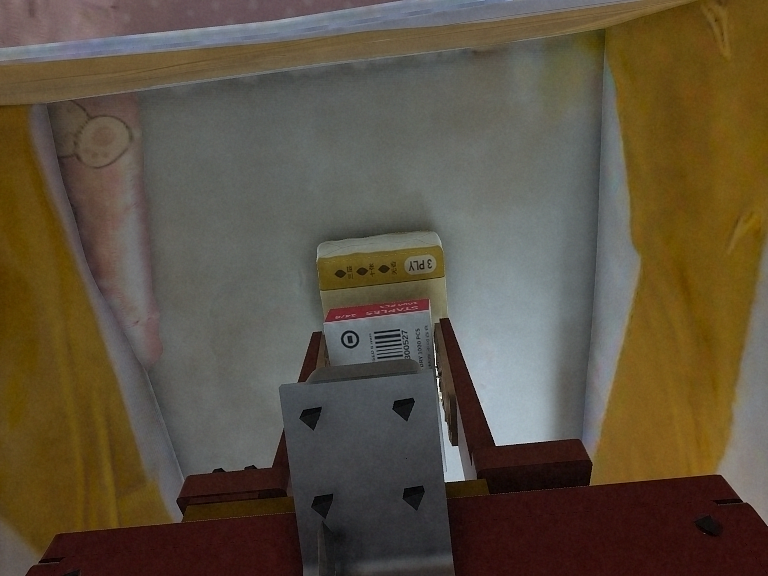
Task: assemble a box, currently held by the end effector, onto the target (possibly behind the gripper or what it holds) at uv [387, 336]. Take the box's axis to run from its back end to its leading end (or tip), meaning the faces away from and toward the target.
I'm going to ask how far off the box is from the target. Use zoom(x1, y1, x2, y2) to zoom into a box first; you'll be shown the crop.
zoom(280, 160, 600, 480)
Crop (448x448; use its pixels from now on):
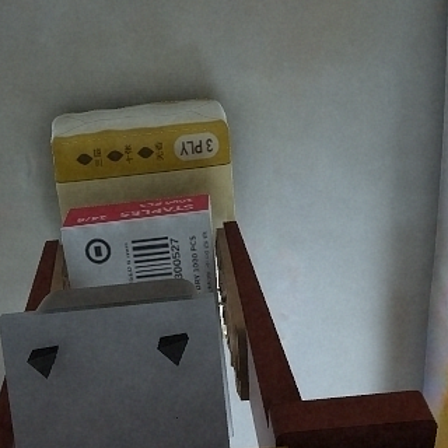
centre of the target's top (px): (150, 246)
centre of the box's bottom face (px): (152, 311)
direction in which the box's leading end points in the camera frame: [0.01, -0.32, 0.95]
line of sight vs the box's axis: 30°
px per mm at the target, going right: 3.3
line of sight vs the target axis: 28°
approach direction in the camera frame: [-0.01, -0.38, 0.92]
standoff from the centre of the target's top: 19 mm
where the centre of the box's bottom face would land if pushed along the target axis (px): (151, 276)
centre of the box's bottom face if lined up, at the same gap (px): (151, 279)
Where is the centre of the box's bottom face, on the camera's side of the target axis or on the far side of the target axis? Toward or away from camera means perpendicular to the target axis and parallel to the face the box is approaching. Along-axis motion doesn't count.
far side
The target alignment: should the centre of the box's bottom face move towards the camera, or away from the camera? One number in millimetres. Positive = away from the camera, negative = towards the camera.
-11
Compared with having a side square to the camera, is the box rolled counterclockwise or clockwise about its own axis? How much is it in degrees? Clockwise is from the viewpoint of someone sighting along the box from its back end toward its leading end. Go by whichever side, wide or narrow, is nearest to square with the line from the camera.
counterclockwise, 6°
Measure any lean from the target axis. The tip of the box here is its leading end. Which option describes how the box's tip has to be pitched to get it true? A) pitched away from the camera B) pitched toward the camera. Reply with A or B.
B
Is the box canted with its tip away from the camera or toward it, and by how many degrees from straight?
Tip away from the camera, 4°
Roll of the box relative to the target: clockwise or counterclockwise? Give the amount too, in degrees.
0°
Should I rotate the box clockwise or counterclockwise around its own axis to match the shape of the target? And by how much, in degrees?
0°
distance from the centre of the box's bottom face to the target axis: 11 mm
